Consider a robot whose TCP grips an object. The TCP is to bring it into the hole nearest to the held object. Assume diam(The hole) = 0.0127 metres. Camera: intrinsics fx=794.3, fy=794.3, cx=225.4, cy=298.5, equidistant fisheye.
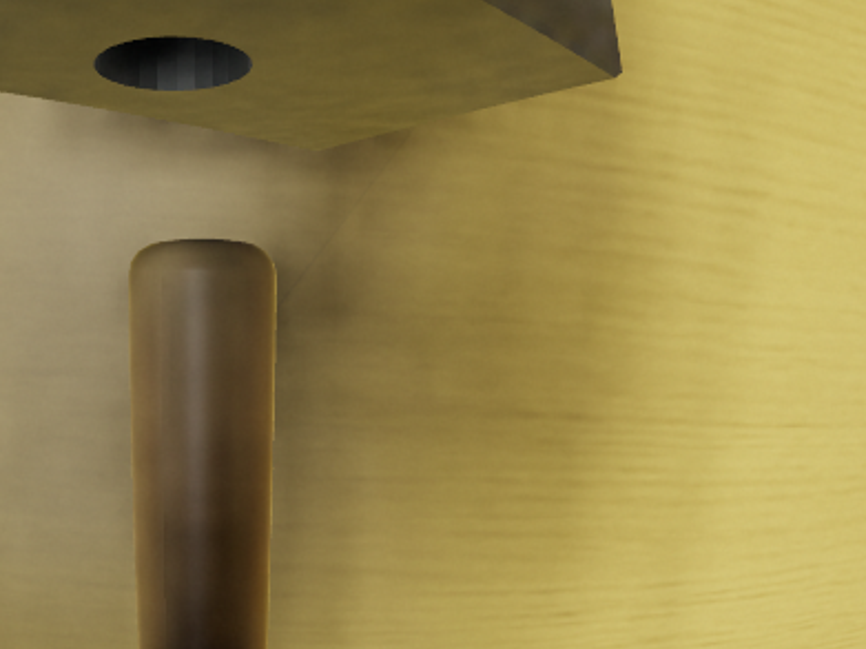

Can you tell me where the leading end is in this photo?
(202, 244)

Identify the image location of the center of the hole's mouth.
(173, 66)

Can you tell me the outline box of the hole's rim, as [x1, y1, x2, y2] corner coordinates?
[93, 36, 252, 90]

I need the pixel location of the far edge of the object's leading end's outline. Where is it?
(201, 253)

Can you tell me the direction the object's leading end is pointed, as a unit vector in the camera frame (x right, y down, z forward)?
[0.00, -1.00, 0.06]

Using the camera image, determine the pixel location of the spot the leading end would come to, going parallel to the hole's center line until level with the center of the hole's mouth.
(201, 82)

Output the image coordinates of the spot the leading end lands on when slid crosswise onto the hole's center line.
(172, 237)

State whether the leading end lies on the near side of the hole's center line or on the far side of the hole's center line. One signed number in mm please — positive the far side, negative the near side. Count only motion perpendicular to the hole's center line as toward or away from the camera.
4.2

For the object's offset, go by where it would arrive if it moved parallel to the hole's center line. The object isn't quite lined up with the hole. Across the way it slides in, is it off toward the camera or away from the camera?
away

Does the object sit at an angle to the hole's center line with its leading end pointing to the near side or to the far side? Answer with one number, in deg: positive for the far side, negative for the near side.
0.2

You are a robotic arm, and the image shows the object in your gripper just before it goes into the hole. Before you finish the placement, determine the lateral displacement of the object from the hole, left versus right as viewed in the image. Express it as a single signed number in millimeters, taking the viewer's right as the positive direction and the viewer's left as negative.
+2.4 mm

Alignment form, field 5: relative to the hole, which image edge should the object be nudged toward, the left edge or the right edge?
Left edge

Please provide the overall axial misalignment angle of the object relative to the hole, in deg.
0.7°
